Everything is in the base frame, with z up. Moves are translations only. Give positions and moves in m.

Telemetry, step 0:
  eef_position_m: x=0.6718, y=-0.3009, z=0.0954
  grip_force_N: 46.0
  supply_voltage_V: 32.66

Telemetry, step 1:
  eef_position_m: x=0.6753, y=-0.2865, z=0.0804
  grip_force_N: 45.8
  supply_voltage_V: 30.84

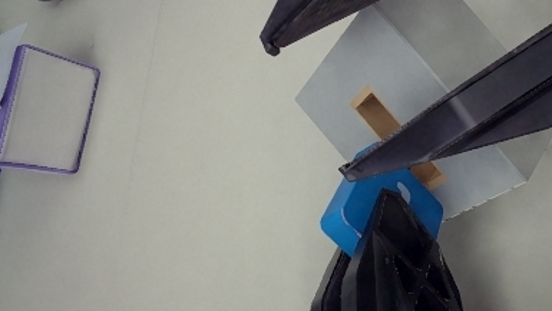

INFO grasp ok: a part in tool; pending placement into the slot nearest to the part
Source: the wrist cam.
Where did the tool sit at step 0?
x=0.6718, y=-0.3009, z=0.0954
